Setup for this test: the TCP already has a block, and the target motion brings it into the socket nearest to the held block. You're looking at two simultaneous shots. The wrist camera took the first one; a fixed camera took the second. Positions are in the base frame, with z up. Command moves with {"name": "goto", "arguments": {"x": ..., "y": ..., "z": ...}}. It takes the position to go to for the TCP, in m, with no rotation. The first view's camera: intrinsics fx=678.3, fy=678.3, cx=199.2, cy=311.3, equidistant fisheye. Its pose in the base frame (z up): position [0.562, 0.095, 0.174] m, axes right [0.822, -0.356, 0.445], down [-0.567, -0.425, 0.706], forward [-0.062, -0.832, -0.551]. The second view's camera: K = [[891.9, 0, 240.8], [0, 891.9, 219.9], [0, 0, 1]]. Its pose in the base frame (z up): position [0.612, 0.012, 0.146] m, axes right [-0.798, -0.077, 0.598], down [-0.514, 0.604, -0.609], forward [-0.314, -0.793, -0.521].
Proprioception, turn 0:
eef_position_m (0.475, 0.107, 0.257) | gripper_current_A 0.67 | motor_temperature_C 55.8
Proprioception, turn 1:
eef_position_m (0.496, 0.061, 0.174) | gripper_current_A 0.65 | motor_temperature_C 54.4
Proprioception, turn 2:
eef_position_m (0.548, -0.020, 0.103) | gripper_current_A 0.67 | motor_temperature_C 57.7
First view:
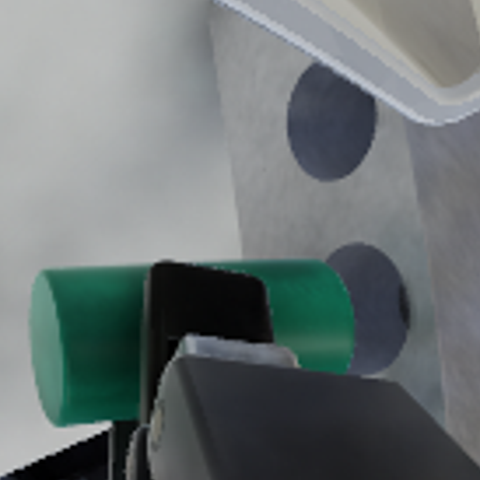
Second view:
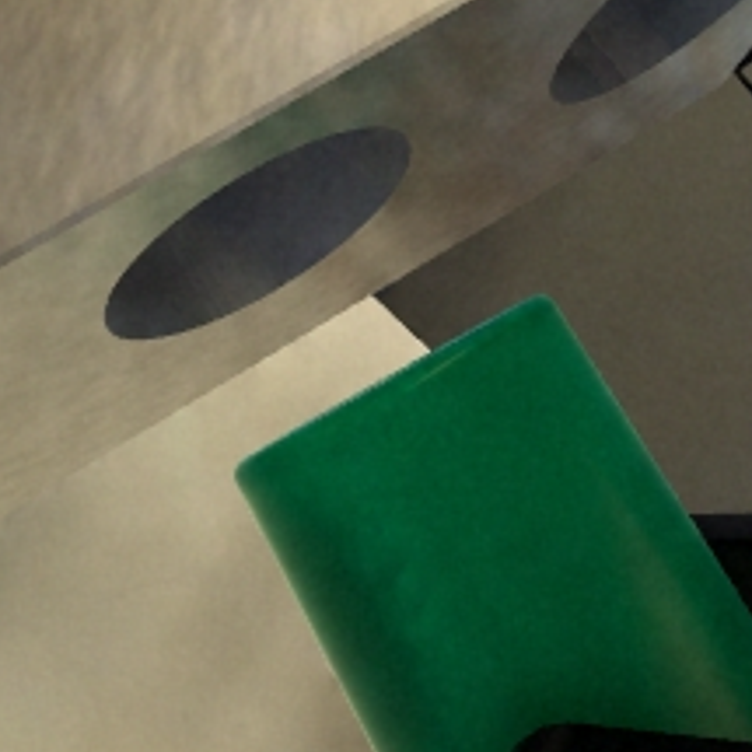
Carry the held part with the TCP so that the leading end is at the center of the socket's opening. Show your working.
Now at (0.548, -0.020, 0.103)
Move by (0.011, -0.012, -0.003)
x: 0.548 + 0.011 = 0.559
y: -0.020 - 0.012 = -0.032
z: 0.103 - 0.003 = 0.100
Answer: {"name": "goto", "arguments": {"x": 0.559, "y": -0.032, "z": 0.100}}
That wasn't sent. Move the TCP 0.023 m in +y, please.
{"name": "goto", "arguments": {"x": 0.548, "y": 0.003, "z": 0.103}}
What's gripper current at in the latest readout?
0.67 A
